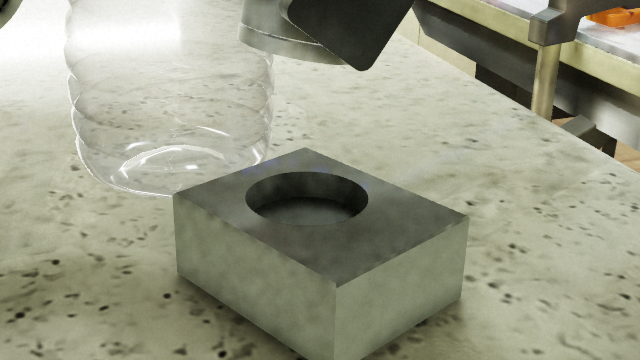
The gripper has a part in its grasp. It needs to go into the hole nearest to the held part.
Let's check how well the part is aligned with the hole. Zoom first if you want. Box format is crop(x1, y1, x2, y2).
crop(150, 0, 440, 290)
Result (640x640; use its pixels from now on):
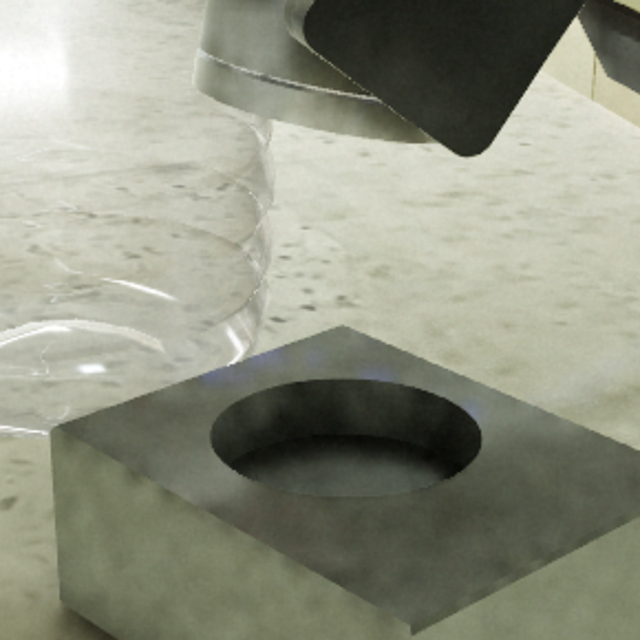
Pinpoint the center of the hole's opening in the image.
(346, 433)
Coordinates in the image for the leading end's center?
(334, 111)
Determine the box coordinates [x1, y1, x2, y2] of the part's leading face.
[191, 75, 474, 151]
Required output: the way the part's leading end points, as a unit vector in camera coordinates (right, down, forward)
[-0.20, 0.92, 0.33]
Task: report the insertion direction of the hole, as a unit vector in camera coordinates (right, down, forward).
[-0.02, 0.91, 0.42]
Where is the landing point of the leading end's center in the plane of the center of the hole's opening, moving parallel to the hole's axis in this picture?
(330, 438)
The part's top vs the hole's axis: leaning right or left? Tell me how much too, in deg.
Right, 10.1°
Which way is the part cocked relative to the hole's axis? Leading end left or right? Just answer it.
Left
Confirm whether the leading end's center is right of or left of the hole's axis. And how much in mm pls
Left, 2 mm
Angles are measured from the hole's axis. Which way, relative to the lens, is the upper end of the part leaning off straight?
Away from the lens
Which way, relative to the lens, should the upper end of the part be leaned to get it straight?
Toward the lens
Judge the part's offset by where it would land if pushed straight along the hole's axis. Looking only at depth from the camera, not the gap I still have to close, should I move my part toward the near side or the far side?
Toward the far side.
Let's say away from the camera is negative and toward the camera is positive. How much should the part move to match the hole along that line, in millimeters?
-1 mm
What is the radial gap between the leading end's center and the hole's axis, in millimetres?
2 mm
